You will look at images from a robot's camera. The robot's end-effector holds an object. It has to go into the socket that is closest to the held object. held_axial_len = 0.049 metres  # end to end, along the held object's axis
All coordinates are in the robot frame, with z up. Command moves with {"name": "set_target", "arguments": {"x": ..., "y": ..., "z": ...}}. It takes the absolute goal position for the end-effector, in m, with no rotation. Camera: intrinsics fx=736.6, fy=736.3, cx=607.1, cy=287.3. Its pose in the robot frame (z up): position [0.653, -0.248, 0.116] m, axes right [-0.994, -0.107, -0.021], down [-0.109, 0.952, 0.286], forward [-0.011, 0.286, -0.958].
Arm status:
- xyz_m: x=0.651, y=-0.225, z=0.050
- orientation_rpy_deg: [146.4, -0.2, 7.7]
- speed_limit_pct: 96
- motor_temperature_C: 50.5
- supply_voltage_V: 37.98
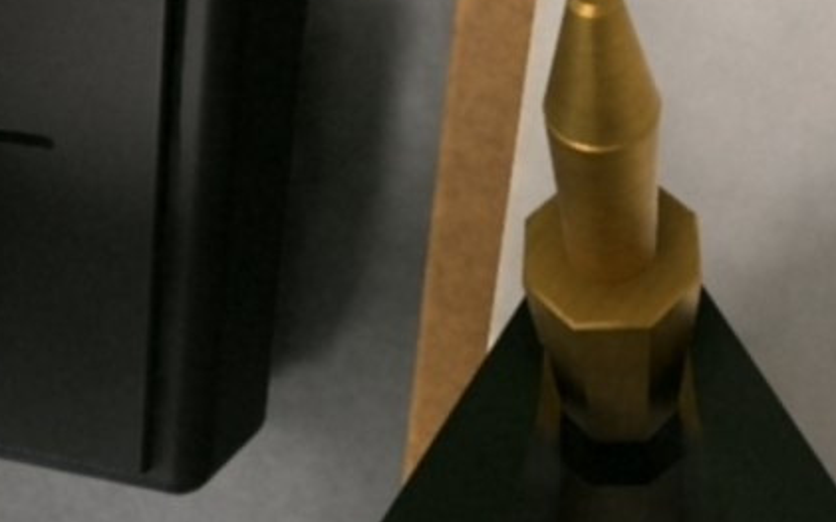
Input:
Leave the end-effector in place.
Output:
{"name": "set_target", "arguments": {"x": 0.651, "y": -0.225, "z": 0.050}}

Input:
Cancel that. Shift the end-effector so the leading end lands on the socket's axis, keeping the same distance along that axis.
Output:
{"name": "set_target", "arguments": {"x": 0.651, "y": -0.224, "z": 0.053}}

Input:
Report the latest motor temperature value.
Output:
50.5 C
